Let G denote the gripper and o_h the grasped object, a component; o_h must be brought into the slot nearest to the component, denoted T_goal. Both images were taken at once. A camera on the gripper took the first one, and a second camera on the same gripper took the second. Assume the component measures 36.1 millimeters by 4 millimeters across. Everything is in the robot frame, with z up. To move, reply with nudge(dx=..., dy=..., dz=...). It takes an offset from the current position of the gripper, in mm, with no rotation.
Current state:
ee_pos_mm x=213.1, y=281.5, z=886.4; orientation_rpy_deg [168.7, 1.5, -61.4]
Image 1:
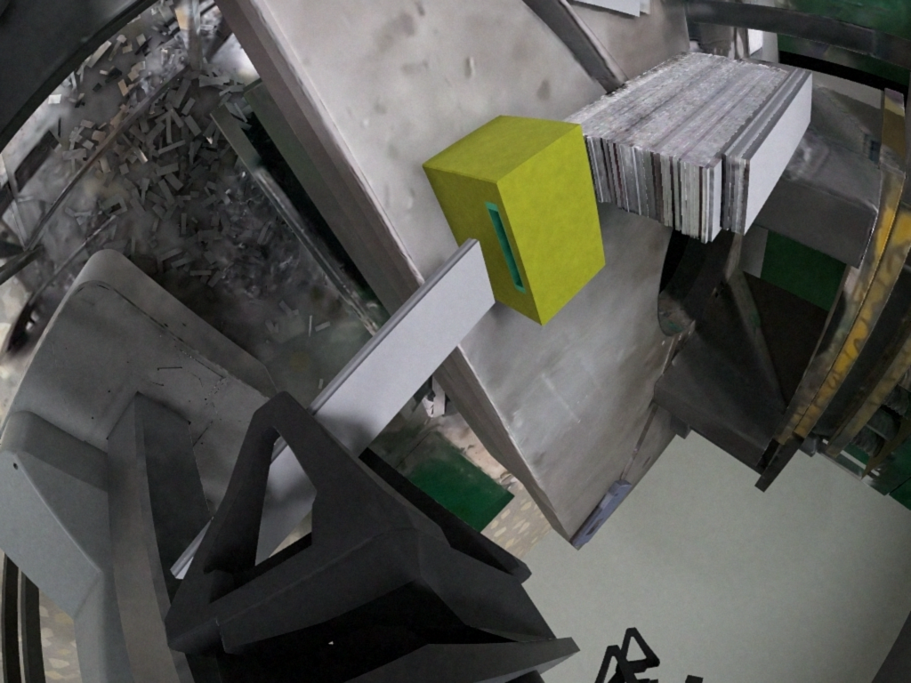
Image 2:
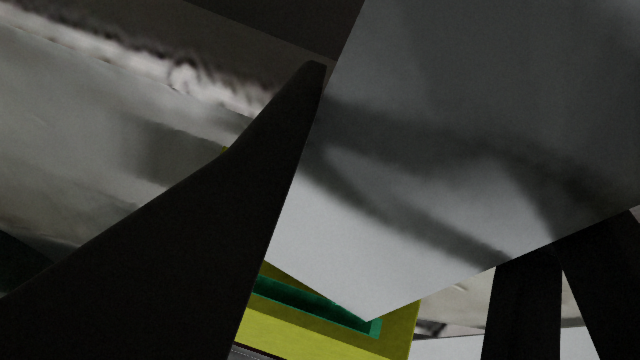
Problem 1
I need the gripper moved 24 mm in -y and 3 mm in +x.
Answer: nudge(dx=3.0, dy=-24.0, dz=0.0)
